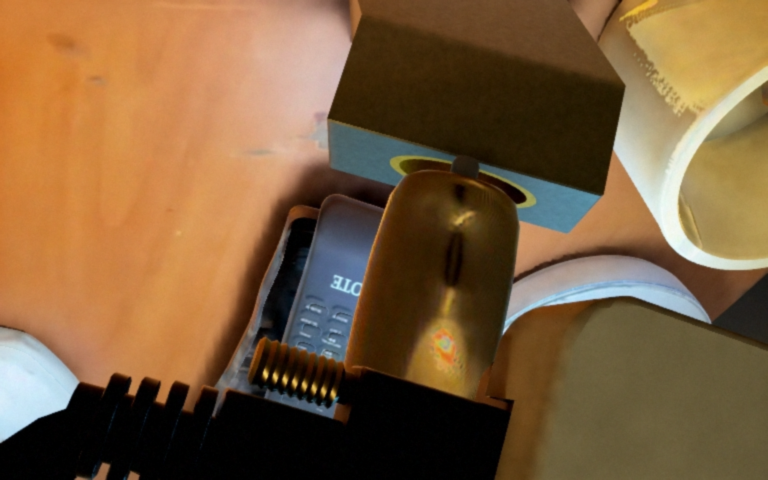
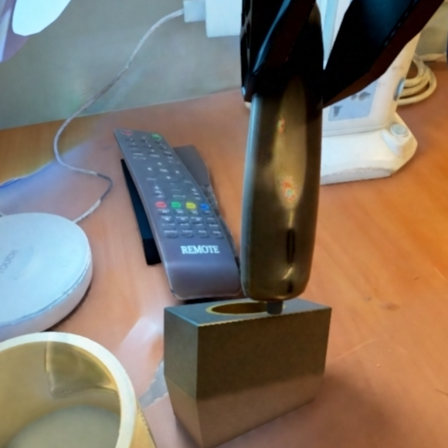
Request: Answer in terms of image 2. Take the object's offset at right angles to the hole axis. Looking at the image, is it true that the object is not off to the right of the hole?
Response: No

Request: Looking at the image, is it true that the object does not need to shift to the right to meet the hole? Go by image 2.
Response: Yes

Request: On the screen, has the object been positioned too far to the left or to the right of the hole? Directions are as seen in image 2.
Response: It has been positioned too far to the right.

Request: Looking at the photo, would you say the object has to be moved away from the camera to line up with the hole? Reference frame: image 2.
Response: Yes

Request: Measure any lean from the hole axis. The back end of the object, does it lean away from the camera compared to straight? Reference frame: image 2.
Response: No

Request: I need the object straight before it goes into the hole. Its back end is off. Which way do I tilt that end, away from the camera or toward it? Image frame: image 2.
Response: Away from the camera.
